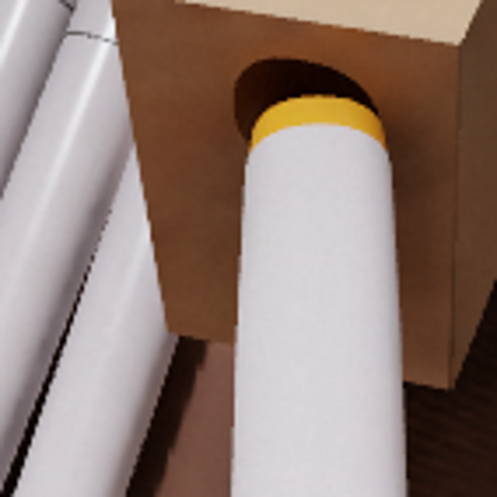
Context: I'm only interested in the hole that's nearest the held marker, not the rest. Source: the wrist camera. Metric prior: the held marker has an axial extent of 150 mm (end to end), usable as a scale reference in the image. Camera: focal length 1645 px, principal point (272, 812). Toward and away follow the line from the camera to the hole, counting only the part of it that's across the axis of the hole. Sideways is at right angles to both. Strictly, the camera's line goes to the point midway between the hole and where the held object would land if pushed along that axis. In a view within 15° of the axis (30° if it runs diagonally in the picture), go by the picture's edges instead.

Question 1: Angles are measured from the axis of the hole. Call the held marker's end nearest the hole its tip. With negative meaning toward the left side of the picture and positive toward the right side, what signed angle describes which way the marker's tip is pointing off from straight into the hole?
-17°
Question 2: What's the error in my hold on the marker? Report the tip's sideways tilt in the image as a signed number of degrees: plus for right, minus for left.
-17°
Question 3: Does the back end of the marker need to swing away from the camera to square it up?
Yes
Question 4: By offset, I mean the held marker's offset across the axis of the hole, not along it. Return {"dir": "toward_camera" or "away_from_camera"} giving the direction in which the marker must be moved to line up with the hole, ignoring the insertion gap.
{"dir": "away_from_camera"}
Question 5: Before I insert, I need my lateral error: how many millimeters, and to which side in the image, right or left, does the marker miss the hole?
2.1 mm, right
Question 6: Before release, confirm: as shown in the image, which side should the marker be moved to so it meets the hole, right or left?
Left
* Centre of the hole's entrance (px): (306, 120)
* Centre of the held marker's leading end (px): (318, 142)
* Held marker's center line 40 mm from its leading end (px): (318, 425)
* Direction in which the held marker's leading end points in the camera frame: [0.01, -0.87, 0.49]
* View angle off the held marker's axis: 38°
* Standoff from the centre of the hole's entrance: 2.8 mm
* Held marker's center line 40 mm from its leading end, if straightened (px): (185, 413)
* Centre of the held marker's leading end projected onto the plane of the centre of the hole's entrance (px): (326, 125)
